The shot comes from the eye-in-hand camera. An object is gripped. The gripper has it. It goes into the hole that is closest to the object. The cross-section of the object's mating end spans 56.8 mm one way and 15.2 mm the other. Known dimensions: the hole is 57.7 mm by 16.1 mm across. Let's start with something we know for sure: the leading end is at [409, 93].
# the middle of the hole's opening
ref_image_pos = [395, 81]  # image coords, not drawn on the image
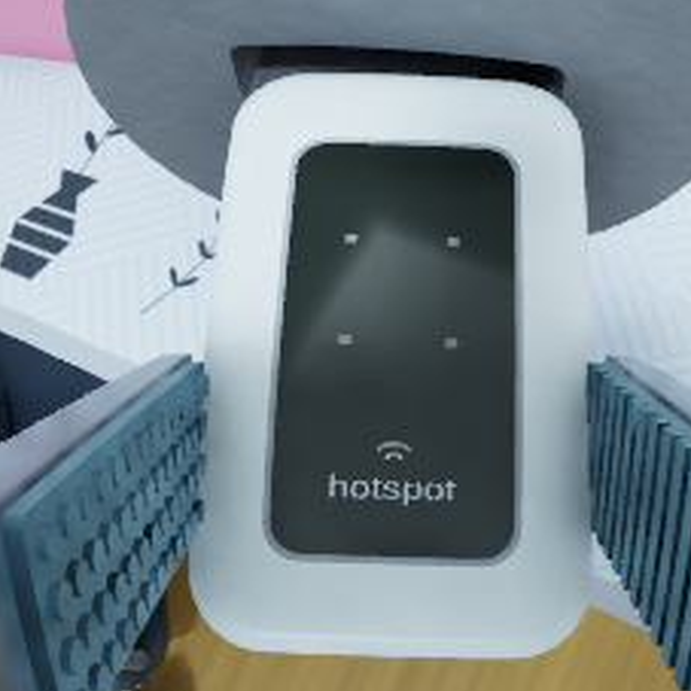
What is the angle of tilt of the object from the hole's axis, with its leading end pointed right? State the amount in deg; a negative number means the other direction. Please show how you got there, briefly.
Leading end at [409, 93]
50 mm back along its center line: [397, 365]
If it were straight, that would be at [363, 350]
The difference has a component of 36.8 px right
At about 6.84 px/mm, that's 36.8 / 6.84 = 5.4 mm
Its back end leans asin(5.4 / 50) = 6° that way, so its leading end points left
Final answer: -6
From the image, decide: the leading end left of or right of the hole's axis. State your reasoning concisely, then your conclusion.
Leading end at [409, 93], hole at [395, 81]
Gap along the axis ≈ 2.7 mm
Pushed straight in, it lands at [411, 82]
Its miss has a component of 16.2 px right
Scale that way ≈ 5.78 px/mm
Offset = 16.2 / 5.78 = 2.8 mm
Final answer: right
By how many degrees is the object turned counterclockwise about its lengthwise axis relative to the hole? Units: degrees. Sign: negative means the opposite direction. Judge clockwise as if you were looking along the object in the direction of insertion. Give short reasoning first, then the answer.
Across its leading end, its midline runs from [277, 92] to [540, 102]
Matched to the hole, that would run from [278, 95] to [541, 98]
So it's rolled about 3° clockwise
Final answer: -3
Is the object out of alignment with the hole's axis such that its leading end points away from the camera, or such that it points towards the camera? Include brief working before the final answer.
If it were straight, the object would be seen about 47° from end-on
It's seen about 53° from end-on
Its back end leans 53 - 47 = 6° away from the camera, so its leading end points towards the camera
Final answer: towards
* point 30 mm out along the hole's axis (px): [368, 217]
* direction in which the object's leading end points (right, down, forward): [0.03, -0.99, 0.10]
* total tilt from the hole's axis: 8°
